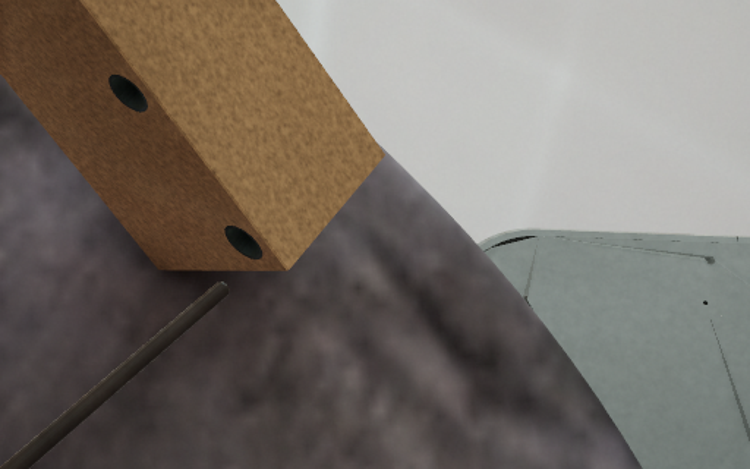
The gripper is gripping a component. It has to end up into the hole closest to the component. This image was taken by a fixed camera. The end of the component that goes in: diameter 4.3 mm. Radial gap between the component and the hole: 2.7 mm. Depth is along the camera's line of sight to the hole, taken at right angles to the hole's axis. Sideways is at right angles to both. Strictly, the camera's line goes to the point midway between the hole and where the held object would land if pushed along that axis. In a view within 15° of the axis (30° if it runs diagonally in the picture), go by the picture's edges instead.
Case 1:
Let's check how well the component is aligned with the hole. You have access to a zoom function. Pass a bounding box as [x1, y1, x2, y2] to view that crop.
[110, 170, 340, 400]
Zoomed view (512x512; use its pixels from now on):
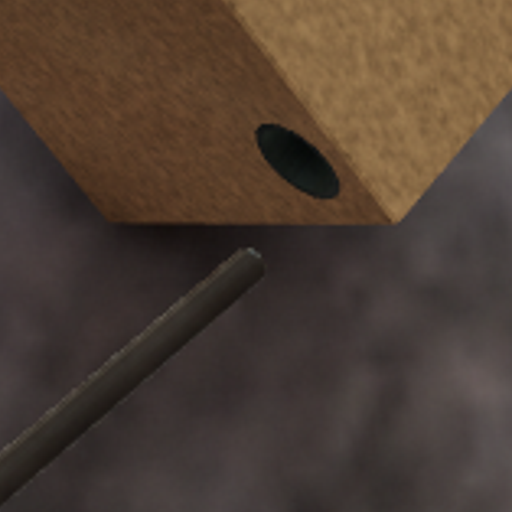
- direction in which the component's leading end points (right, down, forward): [0.69, -0.61, 0.39]

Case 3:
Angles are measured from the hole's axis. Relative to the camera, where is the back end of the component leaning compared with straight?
Away from the camera

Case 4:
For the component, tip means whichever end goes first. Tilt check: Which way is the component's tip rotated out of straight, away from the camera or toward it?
The tip is rotated 6° toward the camera.
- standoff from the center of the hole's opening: 13.9 mm
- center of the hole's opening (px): (297, 161)
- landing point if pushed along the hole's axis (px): (333, 170)
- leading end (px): (257, 258)
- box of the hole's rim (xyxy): [262, 129, 333, 193]

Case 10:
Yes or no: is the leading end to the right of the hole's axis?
yes

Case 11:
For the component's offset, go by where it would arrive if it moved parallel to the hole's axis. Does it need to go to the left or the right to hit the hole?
left

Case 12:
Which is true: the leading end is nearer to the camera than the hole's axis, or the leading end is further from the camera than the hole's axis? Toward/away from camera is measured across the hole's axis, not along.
nearer

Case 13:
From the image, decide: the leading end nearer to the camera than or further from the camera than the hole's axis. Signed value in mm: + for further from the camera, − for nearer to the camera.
-4.5
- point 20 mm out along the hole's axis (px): (187, 288)
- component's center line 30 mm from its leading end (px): (51, 436)
